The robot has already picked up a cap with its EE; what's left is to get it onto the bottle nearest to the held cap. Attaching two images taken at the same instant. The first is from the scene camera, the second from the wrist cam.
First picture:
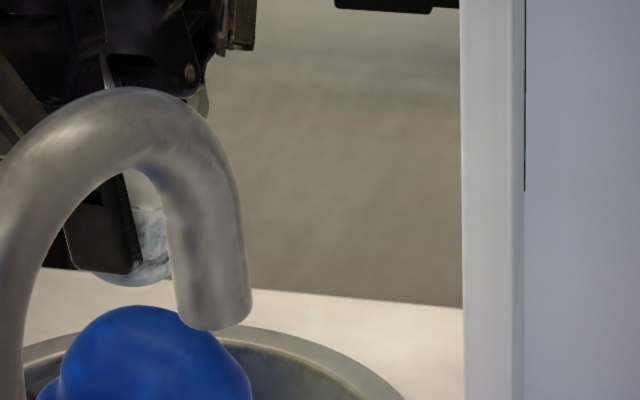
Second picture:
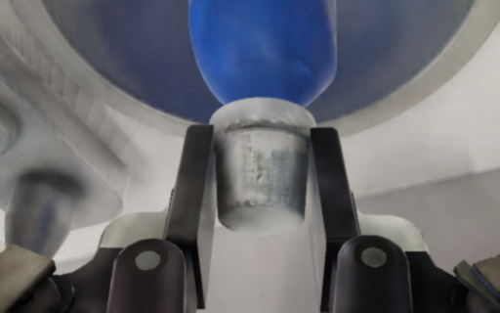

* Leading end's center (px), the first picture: (128, 259)
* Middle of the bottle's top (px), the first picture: (138, 316)
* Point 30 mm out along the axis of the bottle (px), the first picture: (130, 223)
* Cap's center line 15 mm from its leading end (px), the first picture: (133, 216)
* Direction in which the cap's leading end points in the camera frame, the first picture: [-0.14, 0.80, 0.58]
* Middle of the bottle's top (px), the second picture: (260, 84)
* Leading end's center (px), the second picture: (262, 125)
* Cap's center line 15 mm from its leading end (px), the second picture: (261, 182)
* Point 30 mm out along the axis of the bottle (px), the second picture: (257, 174)
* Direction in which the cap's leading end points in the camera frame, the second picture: [0.02, -0.88, 0.47]
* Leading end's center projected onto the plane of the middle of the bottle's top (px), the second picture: (264, 76)
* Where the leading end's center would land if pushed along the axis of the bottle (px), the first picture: (132, 312)
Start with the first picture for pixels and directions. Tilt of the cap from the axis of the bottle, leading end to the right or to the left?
Left
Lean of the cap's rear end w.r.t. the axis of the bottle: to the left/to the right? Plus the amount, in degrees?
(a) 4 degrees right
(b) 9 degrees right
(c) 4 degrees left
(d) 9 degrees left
b
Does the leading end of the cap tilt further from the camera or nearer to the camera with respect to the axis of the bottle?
Further
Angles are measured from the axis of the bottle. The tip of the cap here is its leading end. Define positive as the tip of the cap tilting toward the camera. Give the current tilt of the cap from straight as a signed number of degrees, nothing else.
-8
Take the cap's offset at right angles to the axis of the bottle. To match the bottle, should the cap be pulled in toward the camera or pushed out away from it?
Pulled in
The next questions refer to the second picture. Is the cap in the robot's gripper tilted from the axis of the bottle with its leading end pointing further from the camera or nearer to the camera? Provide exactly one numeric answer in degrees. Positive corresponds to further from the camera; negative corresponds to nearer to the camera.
-12
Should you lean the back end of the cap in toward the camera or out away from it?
toward
